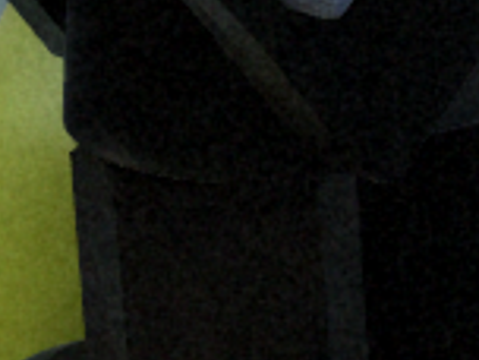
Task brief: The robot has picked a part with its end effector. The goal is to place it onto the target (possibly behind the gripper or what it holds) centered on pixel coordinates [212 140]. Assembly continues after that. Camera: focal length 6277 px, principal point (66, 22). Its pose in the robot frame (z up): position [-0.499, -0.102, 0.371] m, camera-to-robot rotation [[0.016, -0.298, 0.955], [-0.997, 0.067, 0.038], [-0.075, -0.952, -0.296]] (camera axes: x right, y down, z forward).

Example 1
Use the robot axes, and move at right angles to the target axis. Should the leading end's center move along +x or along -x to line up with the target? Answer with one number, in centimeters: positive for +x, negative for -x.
0.3
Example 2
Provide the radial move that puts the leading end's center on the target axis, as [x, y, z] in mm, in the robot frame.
[3.2, 2.0, 0.0]
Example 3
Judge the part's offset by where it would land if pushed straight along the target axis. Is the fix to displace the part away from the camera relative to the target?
Yes
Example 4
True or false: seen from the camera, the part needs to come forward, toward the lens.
False
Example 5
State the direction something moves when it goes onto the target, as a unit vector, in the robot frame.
[0.00, 0.00, -1.00]
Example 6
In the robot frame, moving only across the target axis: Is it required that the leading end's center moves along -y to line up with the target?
no
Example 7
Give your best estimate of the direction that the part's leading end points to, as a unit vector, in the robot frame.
[0.03, 0.11, -0.99]
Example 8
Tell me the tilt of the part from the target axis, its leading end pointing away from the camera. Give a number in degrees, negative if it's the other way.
1.8
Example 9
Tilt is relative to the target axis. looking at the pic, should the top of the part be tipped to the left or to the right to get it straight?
left
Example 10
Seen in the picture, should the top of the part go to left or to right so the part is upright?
left
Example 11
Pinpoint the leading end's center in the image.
(233, 127)
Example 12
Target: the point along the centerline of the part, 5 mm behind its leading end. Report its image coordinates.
(235, 74)
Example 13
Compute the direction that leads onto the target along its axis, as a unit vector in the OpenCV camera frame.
[0.08, 0.95, 0.30]
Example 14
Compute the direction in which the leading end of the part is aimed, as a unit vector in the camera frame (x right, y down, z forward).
[-0.04, 0.94, 0.33]
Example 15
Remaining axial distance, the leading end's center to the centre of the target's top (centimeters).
0.2 cm
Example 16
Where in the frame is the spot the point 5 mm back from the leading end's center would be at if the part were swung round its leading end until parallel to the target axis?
(229, 74)
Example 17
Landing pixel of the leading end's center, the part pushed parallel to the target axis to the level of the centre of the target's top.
(234, 150)
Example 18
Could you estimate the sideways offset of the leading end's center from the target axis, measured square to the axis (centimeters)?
0.4
